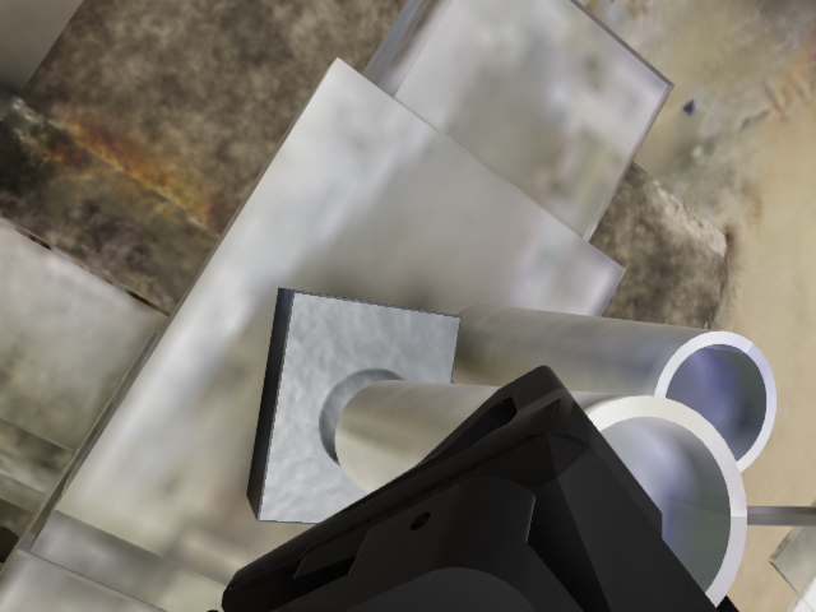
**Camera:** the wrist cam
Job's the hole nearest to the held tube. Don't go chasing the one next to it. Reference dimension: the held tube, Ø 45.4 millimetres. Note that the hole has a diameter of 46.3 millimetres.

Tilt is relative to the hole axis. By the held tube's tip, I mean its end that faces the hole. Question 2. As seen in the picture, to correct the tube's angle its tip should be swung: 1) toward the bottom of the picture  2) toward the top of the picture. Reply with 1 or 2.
2

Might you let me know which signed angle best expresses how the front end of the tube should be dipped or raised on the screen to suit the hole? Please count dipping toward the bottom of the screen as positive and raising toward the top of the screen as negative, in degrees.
-7°

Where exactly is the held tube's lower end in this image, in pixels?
(391, 437)

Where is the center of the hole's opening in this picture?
(371, 421)

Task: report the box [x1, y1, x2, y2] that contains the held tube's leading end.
[334, 379, 445, 496]

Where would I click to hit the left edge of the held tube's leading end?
(334, 442)

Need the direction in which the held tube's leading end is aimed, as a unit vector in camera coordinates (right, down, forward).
[-0.31, 0.08, 0.95]

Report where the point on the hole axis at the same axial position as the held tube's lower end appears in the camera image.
(391, 435)

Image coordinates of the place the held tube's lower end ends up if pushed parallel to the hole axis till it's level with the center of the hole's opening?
(370, 422)

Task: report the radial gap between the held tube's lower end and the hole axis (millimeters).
1
